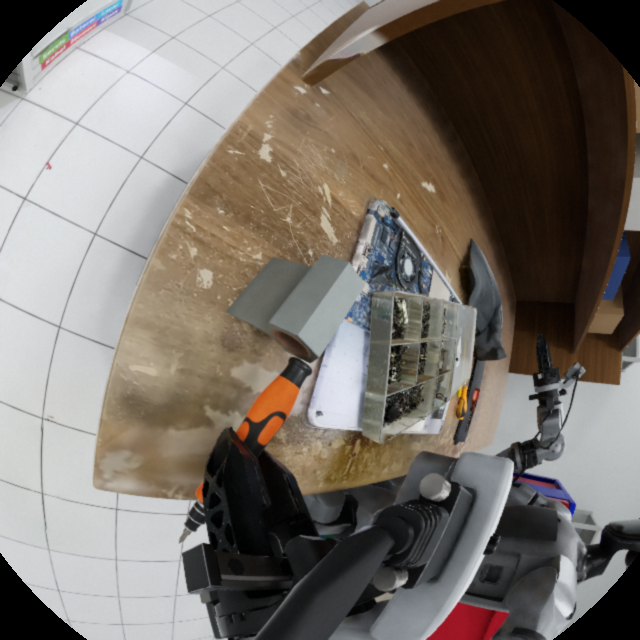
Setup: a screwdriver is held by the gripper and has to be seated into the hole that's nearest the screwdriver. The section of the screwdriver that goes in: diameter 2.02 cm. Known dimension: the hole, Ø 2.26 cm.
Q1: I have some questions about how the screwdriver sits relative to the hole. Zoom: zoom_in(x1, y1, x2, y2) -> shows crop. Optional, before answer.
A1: zoom_in(190, 320, 350, 480)
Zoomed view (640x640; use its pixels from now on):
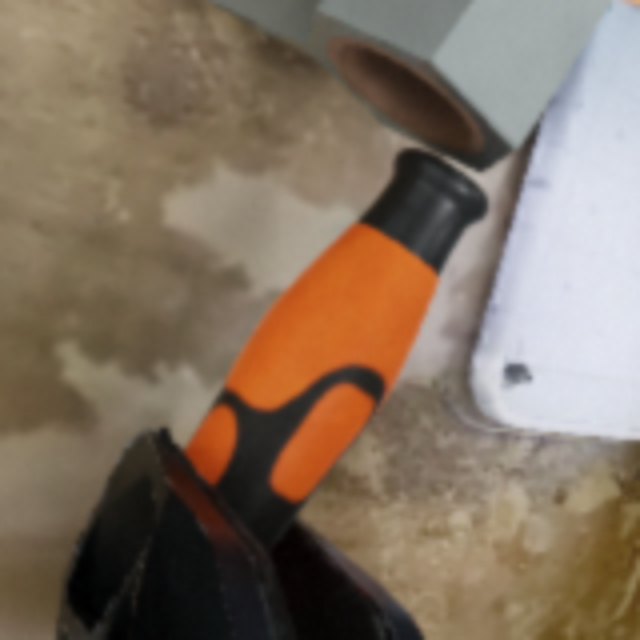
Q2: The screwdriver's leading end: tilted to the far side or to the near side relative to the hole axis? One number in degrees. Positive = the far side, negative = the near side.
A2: -1
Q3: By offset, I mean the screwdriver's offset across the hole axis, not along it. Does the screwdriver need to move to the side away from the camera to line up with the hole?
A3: No
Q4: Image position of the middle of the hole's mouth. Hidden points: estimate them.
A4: (403, 97)
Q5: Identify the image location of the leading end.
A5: (449, 172)
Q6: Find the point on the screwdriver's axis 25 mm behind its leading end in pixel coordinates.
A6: (354, 314)
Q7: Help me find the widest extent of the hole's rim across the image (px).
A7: 164 px
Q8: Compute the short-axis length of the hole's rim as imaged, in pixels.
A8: 49 px
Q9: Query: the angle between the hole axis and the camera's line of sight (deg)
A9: 73°
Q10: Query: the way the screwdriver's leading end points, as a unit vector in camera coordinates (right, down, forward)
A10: [0.52, -0.75, 0.40]
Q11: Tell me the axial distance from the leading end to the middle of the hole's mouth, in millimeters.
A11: 2.3 mm
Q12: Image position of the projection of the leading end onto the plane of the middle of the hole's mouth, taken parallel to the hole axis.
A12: (458, 159)
